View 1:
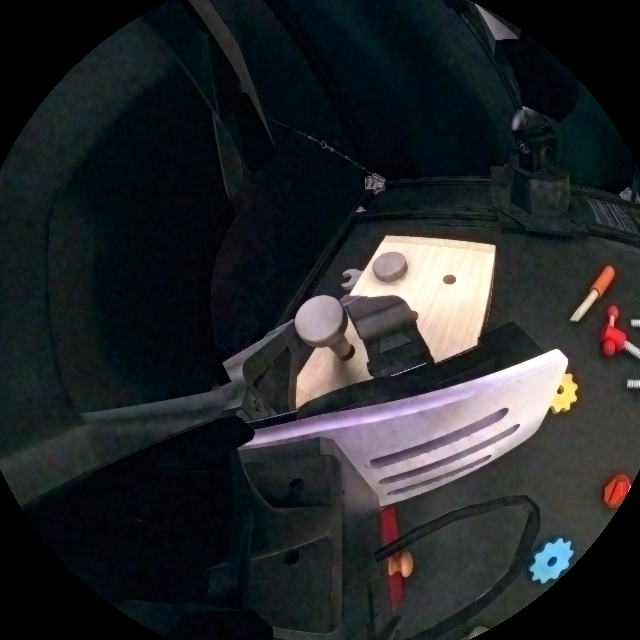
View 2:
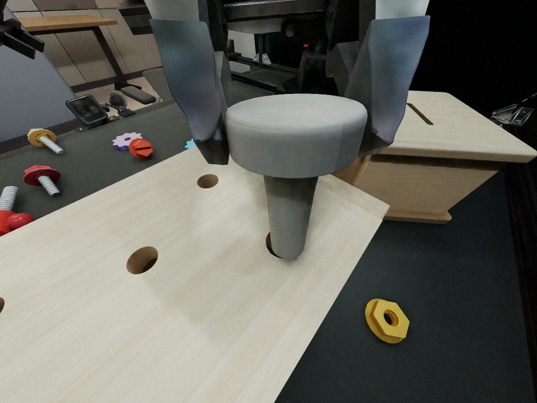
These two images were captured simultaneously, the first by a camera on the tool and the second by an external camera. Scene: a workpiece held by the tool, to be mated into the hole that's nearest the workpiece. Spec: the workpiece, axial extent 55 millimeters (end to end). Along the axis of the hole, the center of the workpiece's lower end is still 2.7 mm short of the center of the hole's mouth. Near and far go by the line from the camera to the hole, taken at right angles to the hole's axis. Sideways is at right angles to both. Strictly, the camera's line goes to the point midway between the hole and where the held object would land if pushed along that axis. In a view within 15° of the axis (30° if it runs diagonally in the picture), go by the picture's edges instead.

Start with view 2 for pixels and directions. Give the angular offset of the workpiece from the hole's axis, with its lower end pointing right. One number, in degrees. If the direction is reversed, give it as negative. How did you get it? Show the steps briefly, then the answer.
Lower end at [287, 245]
50 mm back along its center line: [292, 127]
If it were straight, that would be at [310, 143]
The difference has a component of 21.7 px left
At about 4.17 px/mm, that's 21.7 / 4.17 = 5.2 mm
Its top leans asin(5.2 / 50) = 6° that way, so its lower end points right
So: +6
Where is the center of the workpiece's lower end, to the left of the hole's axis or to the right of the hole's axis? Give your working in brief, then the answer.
Lower end at [287, 245], hole at [283, 241]
Gap along the axis ≈ 2.7 mm
Pushed straight in, it lands at [287, 247]
Its miss has a component of 5.1 px right
Scale that way ≈ 2.21 px/mm
Offset = 5.1 / 2.21 = 2.3 mm
So: Right
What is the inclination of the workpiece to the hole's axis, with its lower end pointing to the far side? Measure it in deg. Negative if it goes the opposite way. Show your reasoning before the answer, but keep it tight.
If it were straight, the workpiece would be seen about 27° from end-on
It's seen about 36° from end-on
Its top leans 36 - 27 = 9° to the far side, so its lower end points to the near side
So: -9
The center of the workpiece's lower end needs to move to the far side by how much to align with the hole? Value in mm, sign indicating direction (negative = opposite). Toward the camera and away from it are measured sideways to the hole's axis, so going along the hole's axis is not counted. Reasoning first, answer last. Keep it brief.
View 2: lower end at [287, 245], hole at [283, 241]
View 1: lower end at [342, 348], hole at [345, 352]
Let g be the gap along the axis, d the offset away from view 2's camera, and s the offset to the right in view 2
s ≈ 2.3 mm
In view 2 it looks -1.0 mm out along the axis: 0.46 g + 0.89 d - 0.03 s = -1.0
In view 1 it looks 4.3 mm out along the axis: 0.6 g - 0.67 d + 0.45 s = 4.3
Solving: g = 2.7 mm, d = -2.4 mm
So: +2.4
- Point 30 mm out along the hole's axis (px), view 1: [331, 332]
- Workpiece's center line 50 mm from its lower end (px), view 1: [320, 320]
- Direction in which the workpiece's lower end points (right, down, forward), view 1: [0.35, 0.46, 0.82]
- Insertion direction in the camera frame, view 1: [0.44, 0.57, 0.69]
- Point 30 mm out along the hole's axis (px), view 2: [290, 199]
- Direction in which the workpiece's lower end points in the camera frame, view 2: [0.04, 0.77, 0.64]
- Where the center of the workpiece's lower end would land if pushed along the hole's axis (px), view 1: [343, 349]
